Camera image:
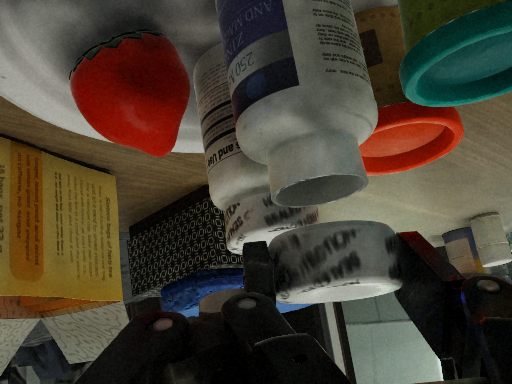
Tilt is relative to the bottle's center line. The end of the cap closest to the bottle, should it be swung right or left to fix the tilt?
It should be swung left.
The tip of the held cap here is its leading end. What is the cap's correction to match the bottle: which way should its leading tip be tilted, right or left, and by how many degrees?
Left, 3.8 degrees
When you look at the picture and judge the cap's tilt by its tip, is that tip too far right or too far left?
The tip is too far right.
